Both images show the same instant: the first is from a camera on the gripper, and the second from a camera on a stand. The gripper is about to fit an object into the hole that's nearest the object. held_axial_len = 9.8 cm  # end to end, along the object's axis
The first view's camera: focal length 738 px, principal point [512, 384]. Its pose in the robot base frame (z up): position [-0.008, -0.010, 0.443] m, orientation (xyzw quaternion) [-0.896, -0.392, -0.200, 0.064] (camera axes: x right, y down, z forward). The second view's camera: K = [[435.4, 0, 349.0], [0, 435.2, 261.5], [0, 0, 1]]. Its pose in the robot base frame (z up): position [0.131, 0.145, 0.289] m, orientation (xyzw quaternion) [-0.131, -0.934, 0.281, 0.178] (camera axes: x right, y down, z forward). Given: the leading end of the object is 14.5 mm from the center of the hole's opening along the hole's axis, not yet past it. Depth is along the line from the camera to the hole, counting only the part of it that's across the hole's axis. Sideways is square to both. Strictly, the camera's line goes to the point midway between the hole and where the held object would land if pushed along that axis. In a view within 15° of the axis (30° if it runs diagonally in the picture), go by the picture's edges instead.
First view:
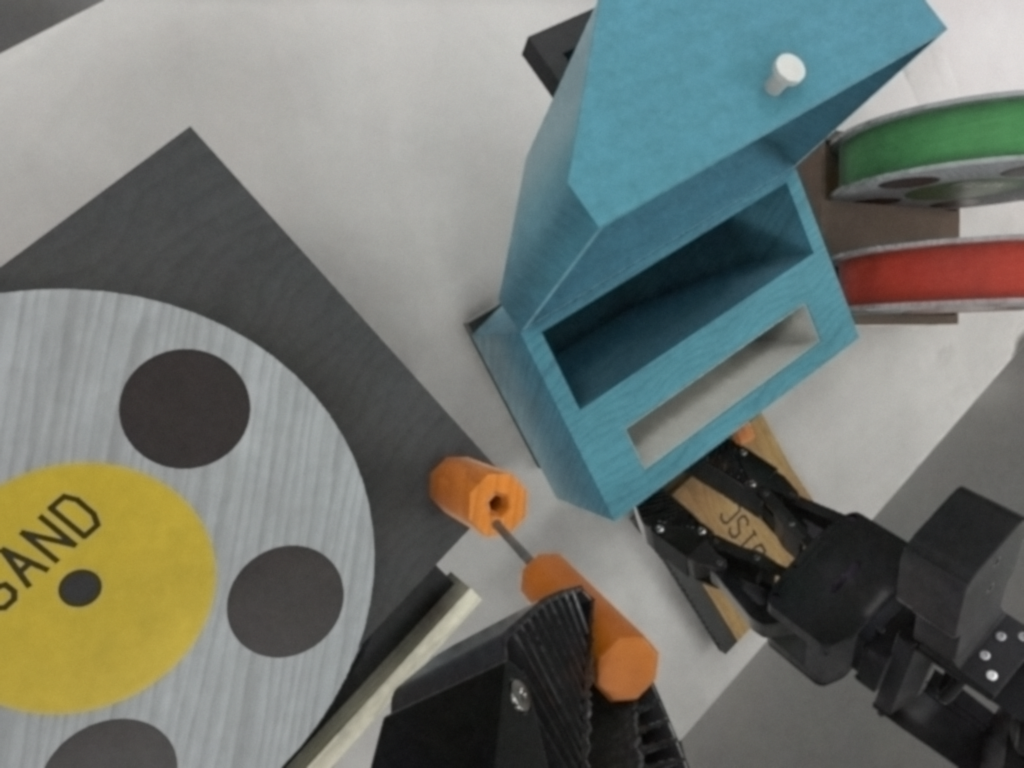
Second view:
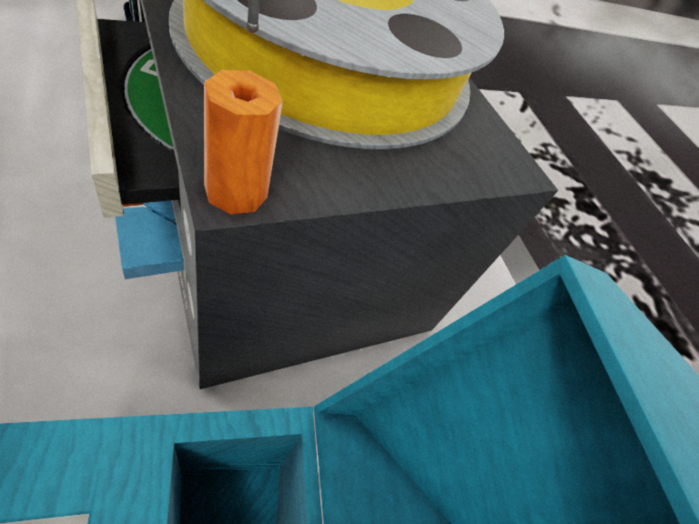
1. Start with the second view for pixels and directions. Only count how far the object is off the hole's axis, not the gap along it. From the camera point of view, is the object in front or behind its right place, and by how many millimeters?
Behind, 8 mm

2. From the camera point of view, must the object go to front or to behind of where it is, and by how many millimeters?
To front, 8 mm

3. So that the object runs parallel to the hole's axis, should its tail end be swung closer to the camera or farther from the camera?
closer

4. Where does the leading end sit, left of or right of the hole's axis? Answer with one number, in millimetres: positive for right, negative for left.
1

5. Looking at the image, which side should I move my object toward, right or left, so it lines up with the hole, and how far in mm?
Left, 1 mm
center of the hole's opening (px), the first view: [498, 504]
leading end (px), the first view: [495, 523]
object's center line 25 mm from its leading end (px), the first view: [518, 548]
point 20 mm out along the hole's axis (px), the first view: [522, 516]
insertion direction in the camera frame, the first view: [-0.41, -0.04, 0.91]
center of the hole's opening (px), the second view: [244, 91]
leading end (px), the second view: [252, 32]
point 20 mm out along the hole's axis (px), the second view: [249, 26]
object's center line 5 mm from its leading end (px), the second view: [253, 13]
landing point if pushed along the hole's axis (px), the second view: [248, 77]
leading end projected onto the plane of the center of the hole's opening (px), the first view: [479, 514]

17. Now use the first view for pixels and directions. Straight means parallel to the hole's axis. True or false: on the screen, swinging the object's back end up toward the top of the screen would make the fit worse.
False

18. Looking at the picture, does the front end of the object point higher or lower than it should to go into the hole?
higher
